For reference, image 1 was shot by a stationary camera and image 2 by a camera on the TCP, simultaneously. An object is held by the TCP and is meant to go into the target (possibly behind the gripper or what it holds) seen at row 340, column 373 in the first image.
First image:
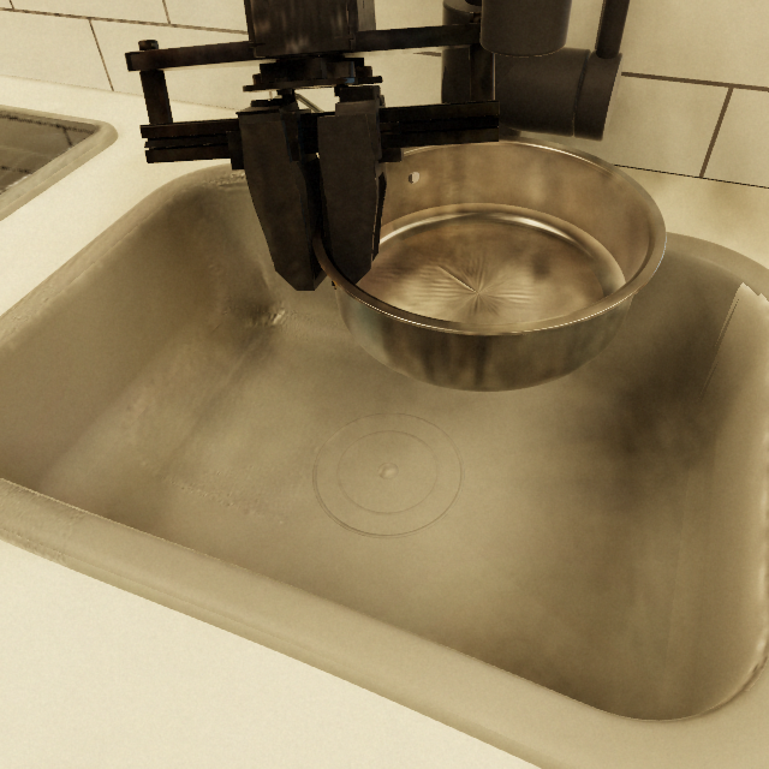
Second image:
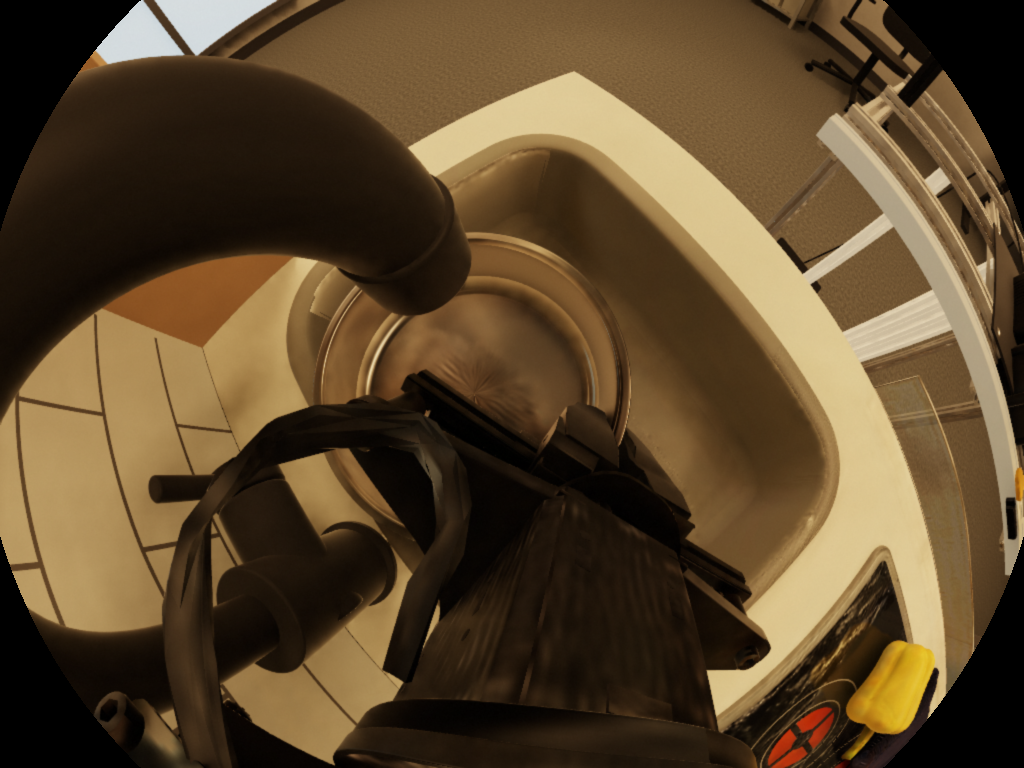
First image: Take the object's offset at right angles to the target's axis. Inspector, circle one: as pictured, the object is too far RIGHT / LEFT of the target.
Right

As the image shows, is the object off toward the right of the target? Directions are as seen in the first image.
Yes

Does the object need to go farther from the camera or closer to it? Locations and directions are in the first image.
Closer to the camera, by 19.4 mm.

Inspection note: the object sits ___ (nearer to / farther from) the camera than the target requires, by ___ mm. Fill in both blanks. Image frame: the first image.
Farther from, 19.4 mm

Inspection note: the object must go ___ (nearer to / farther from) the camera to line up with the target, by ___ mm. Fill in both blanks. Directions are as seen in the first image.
Nearer to, 19.4 mm
